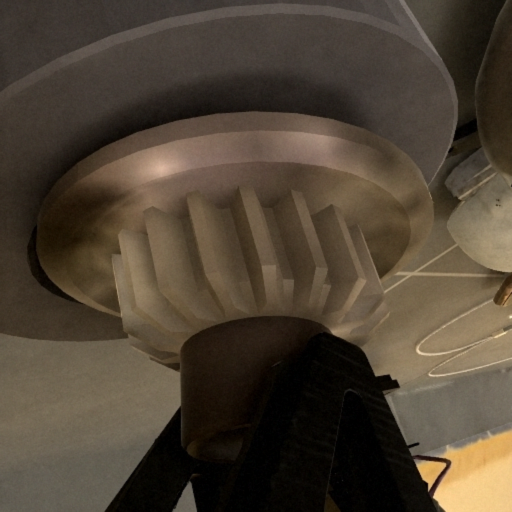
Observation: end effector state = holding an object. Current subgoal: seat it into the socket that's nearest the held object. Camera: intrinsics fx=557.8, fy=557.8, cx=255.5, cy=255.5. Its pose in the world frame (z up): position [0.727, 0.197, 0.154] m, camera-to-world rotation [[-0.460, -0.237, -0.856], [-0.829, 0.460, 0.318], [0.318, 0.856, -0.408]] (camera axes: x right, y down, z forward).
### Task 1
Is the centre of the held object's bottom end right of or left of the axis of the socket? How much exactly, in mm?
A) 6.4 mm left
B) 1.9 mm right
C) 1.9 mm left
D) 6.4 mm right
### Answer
D
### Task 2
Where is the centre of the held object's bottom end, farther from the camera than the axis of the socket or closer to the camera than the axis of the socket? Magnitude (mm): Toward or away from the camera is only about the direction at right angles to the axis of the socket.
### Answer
Closer, 14.1 mm
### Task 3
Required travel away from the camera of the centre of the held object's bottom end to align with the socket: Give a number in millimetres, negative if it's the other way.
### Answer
14.1
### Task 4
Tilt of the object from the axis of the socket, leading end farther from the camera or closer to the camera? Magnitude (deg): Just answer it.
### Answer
Farther, 5°
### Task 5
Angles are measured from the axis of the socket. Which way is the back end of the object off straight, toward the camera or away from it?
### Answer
Toward the camera, by 5°.
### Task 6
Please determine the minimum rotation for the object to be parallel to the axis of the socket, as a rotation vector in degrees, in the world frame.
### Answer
[9, -9, 0]
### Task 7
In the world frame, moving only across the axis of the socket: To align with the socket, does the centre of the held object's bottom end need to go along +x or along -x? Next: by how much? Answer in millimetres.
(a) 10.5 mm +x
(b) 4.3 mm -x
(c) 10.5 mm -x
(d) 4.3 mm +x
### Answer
c
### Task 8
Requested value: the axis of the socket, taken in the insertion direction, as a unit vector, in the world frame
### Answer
[0.00, 0.00, -1.00]
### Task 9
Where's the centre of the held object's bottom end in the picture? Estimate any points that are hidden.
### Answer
[237, 232]
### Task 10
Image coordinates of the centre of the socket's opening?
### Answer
[208, 232]
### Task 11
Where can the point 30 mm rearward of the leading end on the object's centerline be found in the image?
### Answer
[252, 364]
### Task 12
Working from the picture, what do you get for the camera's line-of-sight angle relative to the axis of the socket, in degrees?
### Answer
62°
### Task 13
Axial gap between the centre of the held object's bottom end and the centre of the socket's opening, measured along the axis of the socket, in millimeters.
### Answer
9.9 mm
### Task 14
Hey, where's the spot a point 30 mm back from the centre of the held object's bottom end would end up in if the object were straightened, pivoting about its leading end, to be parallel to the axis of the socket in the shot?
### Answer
[284, 360]
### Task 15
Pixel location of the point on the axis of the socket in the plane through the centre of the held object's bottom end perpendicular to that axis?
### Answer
[220, 266]
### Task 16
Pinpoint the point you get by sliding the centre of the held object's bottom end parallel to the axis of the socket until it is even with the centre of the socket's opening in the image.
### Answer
[224, 196]
